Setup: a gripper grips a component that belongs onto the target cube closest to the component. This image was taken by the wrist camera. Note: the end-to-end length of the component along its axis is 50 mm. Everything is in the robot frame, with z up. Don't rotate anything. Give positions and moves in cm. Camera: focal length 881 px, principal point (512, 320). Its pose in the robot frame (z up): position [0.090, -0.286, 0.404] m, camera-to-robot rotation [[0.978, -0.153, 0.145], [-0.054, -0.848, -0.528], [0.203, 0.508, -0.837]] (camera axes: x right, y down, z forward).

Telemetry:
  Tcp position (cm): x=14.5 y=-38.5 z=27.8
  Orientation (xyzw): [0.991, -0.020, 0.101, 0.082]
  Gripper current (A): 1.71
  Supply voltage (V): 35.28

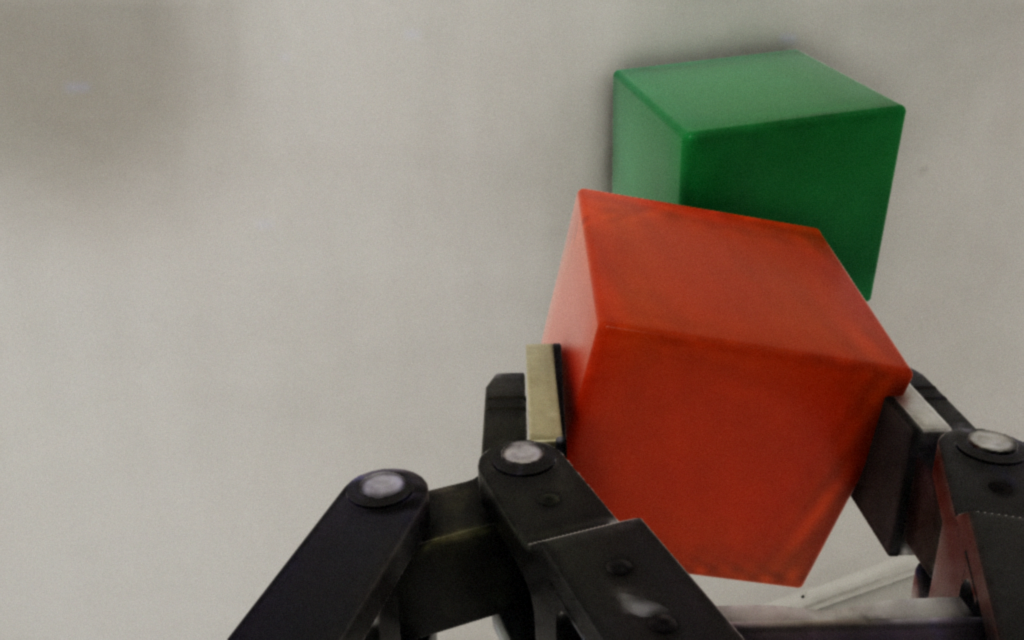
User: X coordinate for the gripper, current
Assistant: 14.5 cm
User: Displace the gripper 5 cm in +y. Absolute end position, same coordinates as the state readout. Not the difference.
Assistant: x=14.5 y=-33.5 z=27.8
